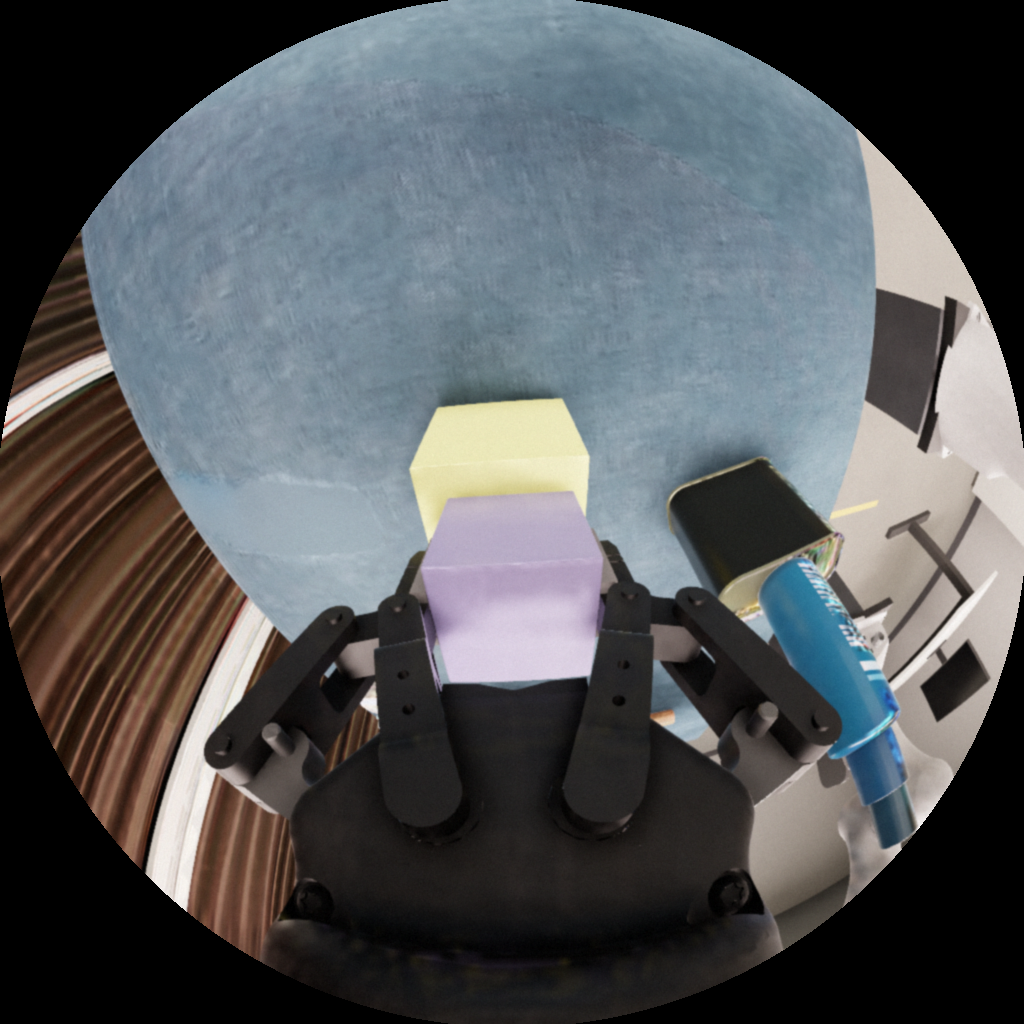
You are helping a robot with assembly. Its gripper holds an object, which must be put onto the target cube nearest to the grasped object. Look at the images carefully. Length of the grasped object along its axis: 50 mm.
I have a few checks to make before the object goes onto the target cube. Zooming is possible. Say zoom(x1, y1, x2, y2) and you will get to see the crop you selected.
zoom(310, 400, 640, 730)
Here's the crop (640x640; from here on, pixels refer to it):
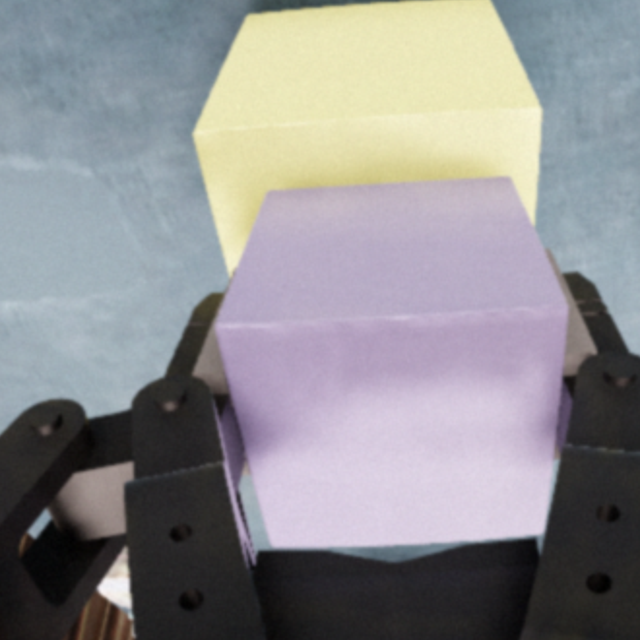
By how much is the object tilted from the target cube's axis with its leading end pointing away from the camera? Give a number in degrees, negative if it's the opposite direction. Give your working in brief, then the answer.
If it were straight, the object would be seen about 43° from end-on
It's seen about 31° from end-on
Its rear end leans 43 - 31 = 12° toward the camera, so its leading end points away from the camera
Answer: 12
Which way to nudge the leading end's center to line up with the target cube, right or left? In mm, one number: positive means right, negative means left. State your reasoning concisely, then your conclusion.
Leading end at (395,288), target cube at (378,257)
Gap along the axis ≈ 7.3 mm
Pushed straight on, it lands at (394,266)
Its miss has a component of 15.9 px right
Scale that way ≈ 4.46 px/mm
Offset = 15.9 / 4.46 = 3.6 mm
Answer: -3.6
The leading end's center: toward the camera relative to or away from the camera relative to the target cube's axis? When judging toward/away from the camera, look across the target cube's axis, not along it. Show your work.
Leading end at (395,288), target cube at (378,257)
Gap along the axis ≈ 7.3 mm
Pushed straight on, it lands at (394,266)
Its miss has a component of 10.2 px away from the camera
Scale that way ≈ 3.4 px/mm
Offset = 10.2 / 3.4 = 3.0 mm
Answer: Away
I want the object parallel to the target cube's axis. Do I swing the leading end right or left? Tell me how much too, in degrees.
1° left
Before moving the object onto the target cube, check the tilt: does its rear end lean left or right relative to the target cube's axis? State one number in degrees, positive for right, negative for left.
-1
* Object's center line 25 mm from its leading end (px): (397,356)
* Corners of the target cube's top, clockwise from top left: (190,132), (544,107), (524,351), (254,367)
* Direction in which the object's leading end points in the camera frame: [-0.01, -0.42, 0.91]
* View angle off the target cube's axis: 40°
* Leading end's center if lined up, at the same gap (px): (378,278)
